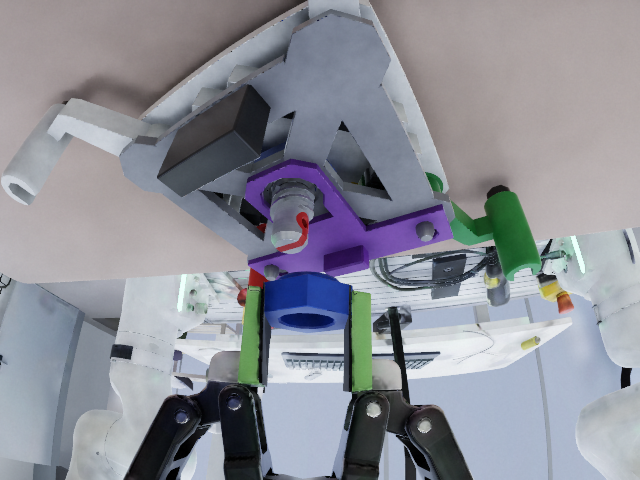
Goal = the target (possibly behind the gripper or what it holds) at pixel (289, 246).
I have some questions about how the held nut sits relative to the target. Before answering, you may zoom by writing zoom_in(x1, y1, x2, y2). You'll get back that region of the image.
zoom_in(240, 220, 370, 350)
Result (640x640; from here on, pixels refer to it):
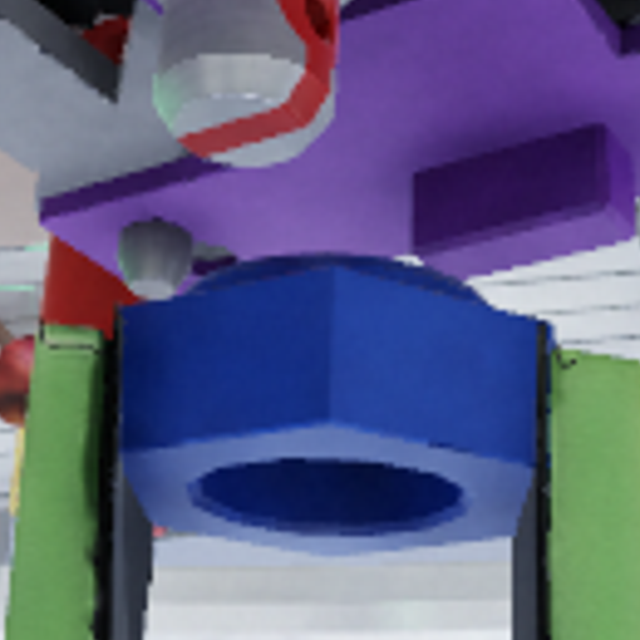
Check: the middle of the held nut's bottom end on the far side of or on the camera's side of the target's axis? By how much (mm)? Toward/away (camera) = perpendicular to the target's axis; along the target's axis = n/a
far side, 2 mm
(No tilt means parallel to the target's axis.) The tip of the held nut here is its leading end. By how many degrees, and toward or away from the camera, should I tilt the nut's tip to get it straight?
3 degrees, away from the camera.
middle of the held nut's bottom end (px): (336, 315)
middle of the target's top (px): (241, 132)
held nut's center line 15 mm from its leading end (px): (330, 488)
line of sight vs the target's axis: 59 degrees
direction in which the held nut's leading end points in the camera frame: [0.02, -0.87, 0.50]
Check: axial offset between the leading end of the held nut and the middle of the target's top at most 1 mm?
no
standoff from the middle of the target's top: 16 mm
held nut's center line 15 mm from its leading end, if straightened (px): (329, 485)
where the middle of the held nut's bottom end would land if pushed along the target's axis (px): (343, 151)
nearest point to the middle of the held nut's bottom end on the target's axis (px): (228, 298)
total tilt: 3 degrees
